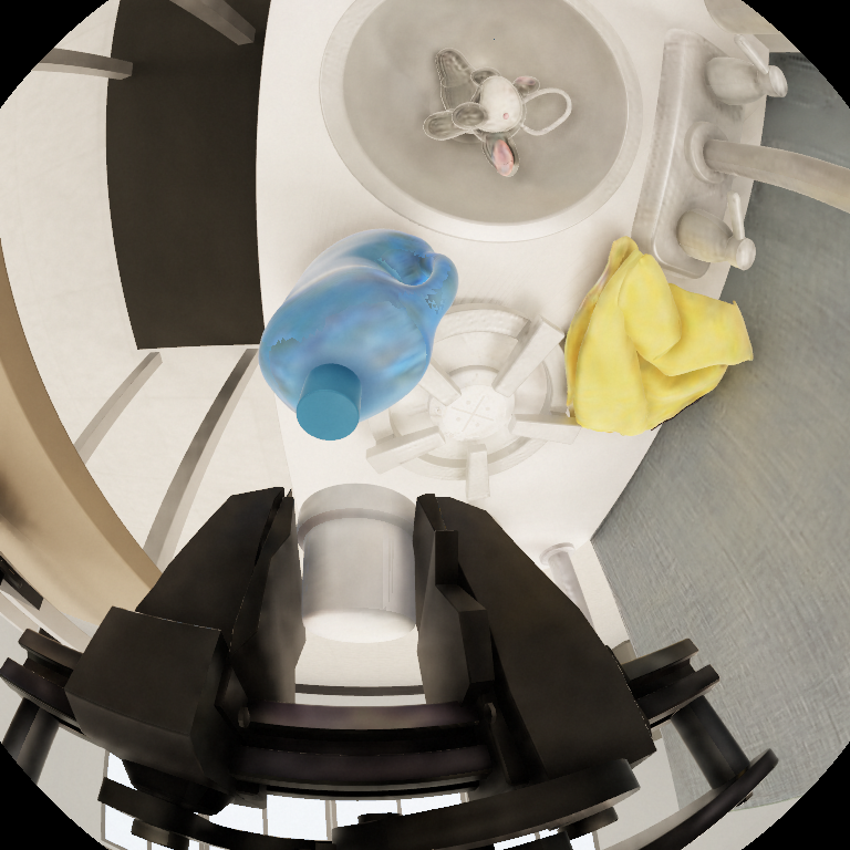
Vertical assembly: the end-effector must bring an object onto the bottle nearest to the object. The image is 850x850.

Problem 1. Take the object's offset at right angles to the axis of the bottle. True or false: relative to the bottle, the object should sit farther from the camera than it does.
False

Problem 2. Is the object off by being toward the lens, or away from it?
Away from the lens, 7.4 mm.

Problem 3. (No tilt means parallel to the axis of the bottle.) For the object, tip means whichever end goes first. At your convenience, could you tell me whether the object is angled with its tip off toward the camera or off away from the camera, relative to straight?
Toward

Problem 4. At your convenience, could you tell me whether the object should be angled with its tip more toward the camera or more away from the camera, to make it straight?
Away

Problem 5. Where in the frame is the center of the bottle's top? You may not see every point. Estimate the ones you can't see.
[327, 417]

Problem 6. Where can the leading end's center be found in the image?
[360, 520]

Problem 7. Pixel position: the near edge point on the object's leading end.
[366, 481]

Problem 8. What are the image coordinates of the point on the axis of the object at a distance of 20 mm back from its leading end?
[358, 611]

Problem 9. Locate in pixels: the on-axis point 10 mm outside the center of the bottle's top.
[321, 445]

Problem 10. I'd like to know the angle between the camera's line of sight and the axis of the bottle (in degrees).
39 deg

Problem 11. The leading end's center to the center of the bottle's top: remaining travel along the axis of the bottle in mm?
23.5 mm

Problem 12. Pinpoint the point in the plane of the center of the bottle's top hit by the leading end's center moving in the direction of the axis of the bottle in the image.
[363, 444]

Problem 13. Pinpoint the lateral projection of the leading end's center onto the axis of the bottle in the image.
[314, 493]

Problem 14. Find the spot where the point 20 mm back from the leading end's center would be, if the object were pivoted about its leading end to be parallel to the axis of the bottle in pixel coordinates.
[358, 610]
